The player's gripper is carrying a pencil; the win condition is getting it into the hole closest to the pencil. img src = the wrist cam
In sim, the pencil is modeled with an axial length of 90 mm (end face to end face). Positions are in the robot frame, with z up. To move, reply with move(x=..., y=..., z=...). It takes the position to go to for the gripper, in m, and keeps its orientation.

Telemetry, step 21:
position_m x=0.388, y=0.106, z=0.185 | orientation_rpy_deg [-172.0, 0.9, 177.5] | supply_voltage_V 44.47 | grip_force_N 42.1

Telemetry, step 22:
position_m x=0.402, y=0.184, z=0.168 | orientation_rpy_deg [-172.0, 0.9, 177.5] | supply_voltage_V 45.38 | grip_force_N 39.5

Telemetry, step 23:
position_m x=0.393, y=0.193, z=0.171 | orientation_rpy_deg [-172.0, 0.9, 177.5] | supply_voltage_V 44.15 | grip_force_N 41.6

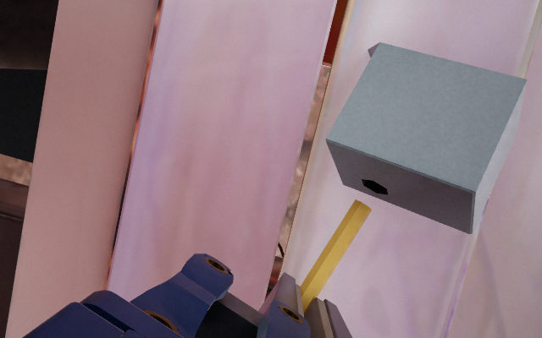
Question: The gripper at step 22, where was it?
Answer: x=0.402, y=0.184, z=0.168
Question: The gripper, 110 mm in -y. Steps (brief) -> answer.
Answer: Now at x=0.393, y=0.193, z=0.171
Move by x=0.000, y=-0.110, z=0.000
x: 0.393 + 0.000 = 0.393
y: 0.193 - 0.110 = 0.083
z: 0.171 + 0.000 = 0.171
=> move(x=0.393, y=0.083, z=0.171)
